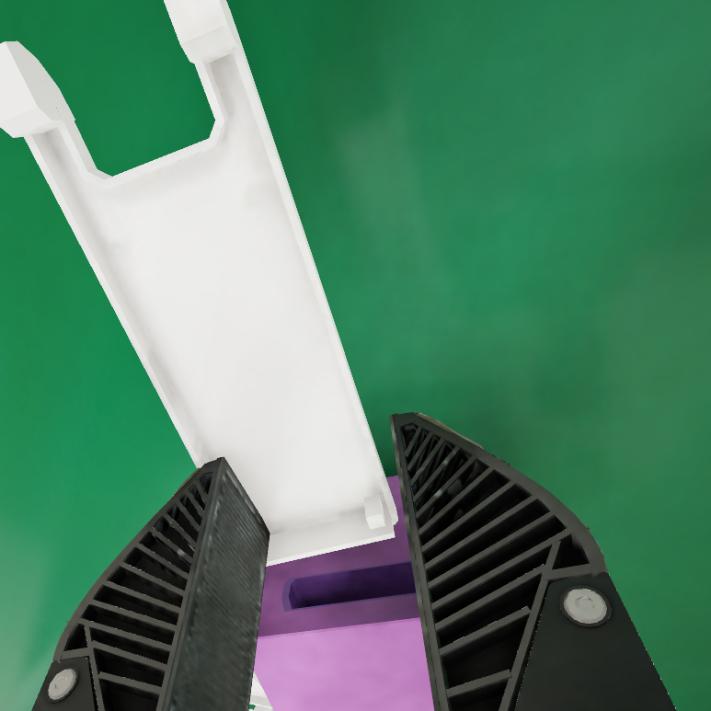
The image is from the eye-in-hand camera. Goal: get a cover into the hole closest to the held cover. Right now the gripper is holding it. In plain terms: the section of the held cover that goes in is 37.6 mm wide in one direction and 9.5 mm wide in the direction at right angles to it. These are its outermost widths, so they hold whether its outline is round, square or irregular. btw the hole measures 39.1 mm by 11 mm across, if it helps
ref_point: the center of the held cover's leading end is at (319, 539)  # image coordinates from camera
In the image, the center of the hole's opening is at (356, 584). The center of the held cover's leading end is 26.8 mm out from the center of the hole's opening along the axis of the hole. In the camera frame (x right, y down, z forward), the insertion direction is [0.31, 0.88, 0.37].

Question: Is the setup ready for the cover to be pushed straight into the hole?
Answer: Not yet. Tilt the cover's tail end 3° away from the viewer, pivoting on its leading end. Twist it 5° clockwise, as seen from its tail end. Shift the cover 4.6 mm to the right and 11.2 mm away from the viewer. Then slide it straight in.

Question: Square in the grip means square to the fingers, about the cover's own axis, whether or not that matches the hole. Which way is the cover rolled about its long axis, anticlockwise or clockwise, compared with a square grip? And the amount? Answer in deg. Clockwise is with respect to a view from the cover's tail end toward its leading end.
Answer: Anticlockwise, 3°

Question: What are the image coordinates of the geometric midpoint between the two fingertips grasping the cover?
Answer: (300, 480)

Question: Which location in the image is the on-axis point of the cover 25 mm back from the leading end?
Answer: (283, 454)

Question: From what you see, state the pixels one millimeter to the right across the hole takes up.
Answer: 3.7

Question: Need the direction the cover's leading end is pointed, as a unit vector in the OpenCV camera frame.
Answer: [0.33, 0.85, 0.42]

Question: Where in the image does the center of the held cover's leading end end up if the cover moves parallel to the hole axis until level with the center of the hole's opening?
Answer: (351, 621)

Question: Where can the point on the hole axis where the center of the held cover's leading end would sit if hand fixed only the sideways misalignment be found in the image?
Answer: (327, 506)

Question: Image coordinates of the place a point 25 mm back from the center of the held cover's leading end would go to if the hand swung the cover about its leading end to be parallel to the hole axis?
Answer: (285, 449)

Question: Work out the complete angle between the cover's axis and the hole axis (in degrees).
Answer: 4°
